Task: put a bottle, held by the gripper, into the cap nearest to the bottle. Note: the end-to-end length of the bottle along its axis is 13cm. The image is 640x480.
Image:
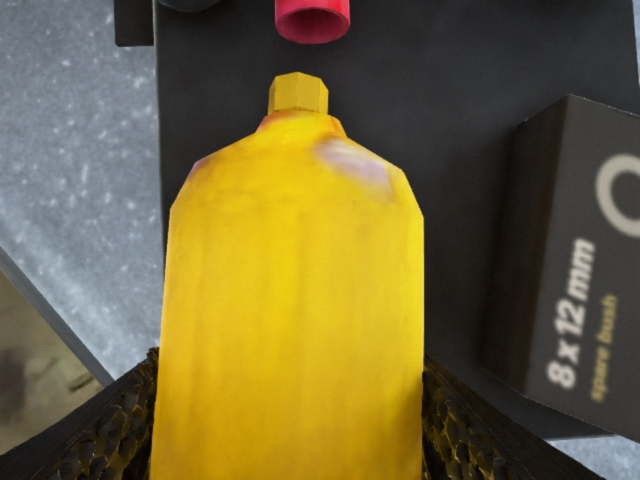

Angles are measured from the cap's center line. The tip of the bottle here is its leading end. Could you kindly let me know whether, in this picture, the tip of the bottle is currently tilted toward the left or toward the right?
The tip is tilted toward the right.
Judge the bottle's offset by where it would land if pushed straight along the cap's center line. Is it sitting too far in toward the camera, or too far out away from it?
Too far in toward the camera
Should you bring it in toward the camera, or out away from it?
Out away from it
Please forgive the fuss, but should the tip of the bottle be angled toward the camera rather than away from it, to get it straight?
Yes
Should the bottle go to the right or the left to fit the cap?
It should go to the right.
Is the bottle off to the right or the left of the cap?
It's off to the left.
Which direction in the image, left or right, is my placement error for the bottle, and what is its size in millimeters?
Left, 3.7 mm
